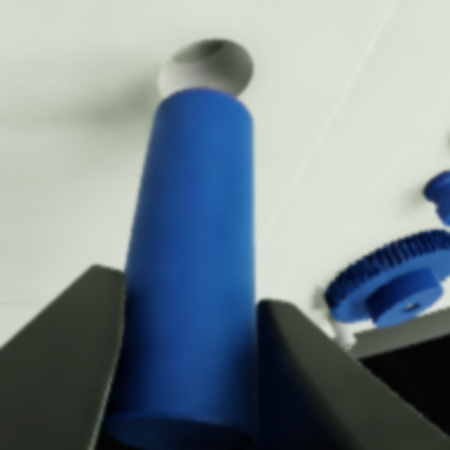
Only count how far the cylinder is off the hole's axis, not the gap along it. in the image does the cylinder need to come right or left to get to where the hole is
right
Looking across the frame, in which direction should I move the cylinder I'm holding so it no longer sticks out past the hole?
To the right.
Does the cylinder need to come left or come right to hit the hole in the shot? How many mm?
Right, 3.0 mm
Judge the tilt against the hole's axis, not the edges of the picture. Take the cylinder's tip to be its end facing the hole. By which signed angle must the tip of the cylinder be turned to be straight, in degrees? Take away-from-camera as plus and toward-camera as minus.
-10°
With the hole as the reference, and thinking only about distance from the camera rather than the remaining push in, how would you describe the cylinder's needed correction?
Further from the camera
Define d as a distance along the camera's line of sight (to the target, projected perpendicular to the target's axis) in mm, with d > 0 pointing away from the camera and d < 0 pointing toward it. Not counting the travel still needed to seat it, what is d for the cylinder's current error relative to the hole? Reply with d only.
-1.3
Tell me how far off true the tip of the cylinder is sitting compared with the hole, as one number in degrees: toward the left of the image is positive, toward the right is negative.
-16°
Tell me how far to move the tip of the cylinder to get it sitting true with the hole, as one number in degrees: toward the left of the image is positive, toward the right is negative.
16°
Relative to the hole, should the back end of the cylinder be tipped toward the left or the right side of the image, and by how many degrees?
Toward the right side, 16 degrees
